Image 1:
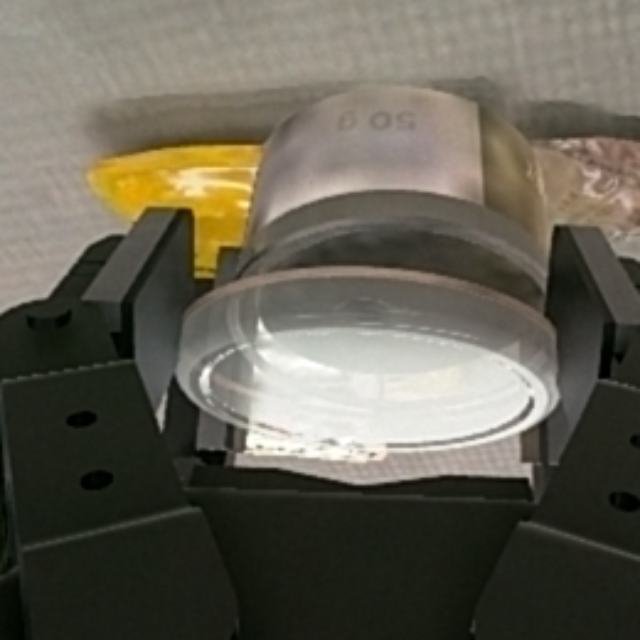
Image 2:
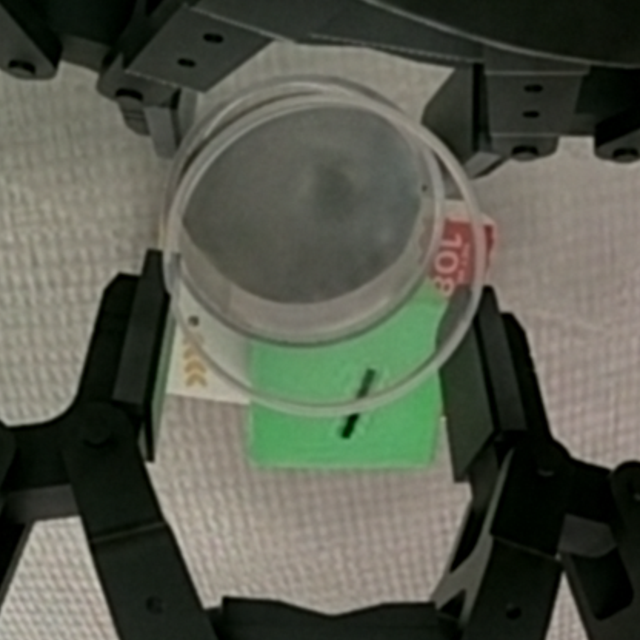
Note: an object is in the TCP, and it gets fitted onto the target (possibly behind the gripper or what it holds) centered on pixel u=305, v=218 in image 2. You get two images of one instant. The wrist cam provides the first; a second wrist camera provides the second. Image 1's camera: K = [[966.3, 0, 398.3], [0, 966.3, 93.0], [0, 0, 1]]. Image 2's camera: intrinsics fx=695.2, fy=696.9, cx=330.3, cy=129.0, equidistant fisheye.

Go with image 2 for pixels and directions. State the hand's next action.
Tilt the object's rear end 5 degrees to the left and 9 degrees away from the viewer, pivoting on its leading end. Shift the object 1.6 mm to the left and 6.6 mm toward the viewer. Then guide it straight on.
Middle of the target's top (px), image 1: (395, 330)
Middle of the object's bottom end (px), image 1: (370, 350)
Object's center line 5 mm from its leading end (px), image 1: (369, 380)
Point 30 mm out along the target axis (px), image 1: (392, 501)
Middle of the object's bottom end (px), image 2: (325, 255)
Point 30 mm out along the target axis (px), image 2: (317, 261)
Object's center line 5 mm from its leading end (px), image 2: (329, 258)
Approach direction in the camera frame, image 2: [-0.10, -0.11, 0.99]
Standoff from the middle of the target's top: 7.4 mm
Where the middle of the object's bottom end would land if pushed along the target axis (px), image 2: (322, 245)
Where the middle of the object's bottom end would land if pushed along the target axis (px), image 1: (372, 312)
